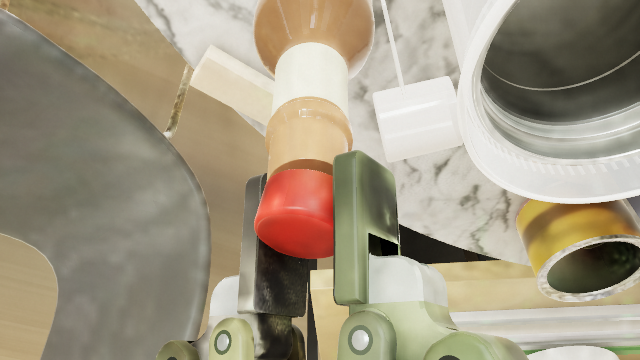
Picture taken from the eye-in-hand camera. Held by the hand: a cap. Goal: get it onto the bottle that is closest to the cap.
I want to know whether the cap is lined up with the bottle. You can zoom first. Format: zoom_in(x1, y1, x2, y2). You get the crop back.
zoom_in(240, 120, 410, 290)
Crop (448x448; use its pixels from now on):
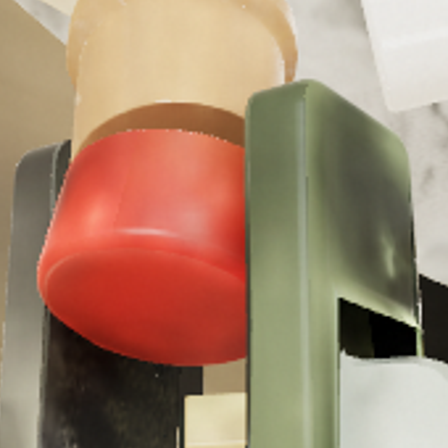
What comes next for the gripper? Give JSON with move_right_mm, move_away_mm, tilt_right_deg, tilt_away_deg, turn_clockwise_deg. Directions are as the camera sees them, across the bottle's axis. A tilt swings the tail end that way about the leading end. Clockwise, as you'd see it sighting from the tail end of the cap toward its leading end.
{"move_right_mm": -0.5, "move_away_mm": 0.0, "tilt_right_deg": 8, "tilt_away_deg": -10, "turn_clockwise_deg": 0}
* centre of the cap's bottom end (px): (183, 203)
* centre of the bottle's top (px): (178, 183)
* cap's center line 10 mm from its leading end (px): (169, 289)
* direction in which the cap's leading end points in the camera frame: [0.13, -0.81, 0.57]
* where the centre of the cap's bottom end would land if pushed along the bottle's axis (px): (184, 182)
